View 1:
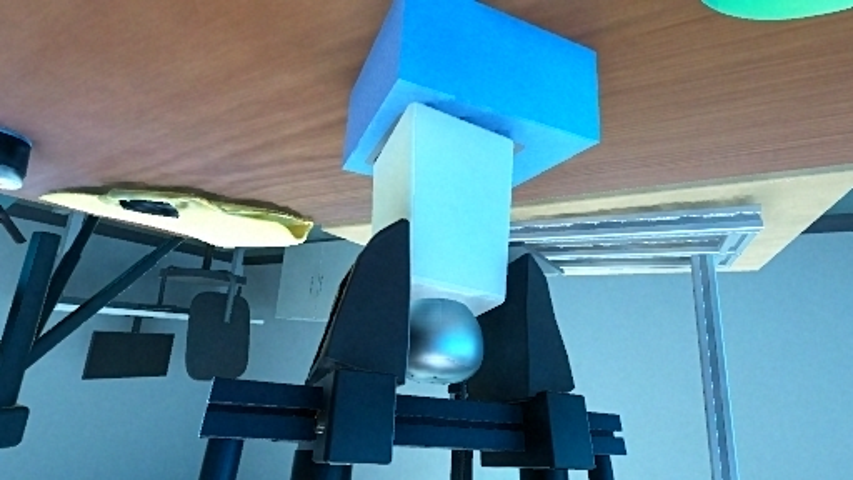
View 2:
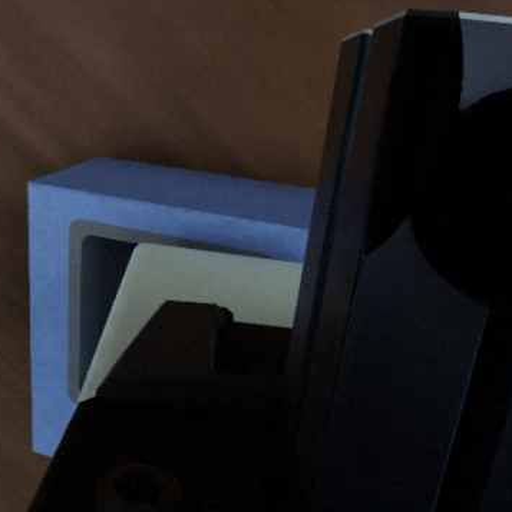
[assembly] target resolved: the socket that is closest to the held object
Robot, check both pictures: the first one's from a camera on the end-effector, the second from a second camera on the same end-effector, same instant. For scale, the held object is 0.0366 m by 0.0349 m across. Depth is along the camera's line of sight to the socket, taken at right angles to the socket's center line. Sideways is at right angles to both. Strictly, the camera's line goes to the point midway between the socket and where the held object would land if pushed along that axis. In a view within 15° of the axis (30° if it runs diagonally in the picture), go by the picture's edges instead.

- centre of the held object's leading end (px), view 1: [440, 152]
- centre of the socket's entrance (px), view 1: [439, 155]
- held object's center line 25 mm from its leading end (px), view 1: [437, 215]
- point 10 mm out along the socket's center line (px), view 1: [438, 180]
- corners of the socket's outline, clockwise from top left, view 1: [407, 117], [516, 147], [462, 183], [372, 162]
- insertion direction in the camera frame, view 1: [0.06, -0.97, 0.24]
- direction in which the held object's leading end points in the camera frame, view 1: [0.05, -0.88, 0.48]
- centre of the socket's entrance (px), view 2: [160, 337]
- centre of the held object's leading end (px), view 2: [213, 339]
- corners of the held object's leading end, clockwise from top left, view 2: [135, 239], [316, 263], [285, 432], [119, 407]
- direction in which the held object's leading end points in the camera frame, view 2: [0.08, -0.25, 0.96]
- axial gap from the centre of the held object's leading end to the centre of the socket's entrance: 5.7 mm
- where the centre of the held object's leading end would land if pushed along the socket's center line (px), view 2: [220, 327]
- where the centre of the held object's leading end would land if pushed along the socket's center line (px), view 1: [441, 137]

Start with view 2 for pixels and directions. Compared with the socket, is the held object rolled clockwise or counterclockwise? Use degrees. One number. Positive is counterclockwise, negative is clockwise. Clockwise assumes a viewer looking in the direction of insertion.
-1

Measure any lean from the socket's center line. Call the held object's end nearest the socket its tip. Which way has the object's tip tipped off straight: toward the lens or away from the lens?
Away from the lens, by 11°.

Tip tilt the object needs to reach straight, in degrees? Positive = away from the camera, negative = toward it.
-11°

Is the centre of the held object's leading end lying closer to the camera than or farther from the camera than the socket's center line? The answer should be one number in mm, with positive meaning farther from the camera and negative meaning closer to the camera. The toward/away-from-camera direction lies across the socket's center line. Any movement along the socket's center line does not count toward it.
-11.1

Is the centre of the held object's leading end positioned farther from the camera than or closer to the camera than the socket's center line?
closer

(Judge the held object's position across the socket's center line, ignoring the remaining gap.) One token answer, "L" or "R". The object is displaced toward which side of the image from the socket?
R

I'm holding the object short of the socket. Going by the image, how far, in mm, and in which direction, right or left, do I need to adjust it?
9.1 mm, left

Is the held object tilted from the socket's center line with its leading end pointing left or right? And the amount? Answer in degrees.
10° left

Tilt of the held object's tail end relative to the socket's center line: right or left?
right
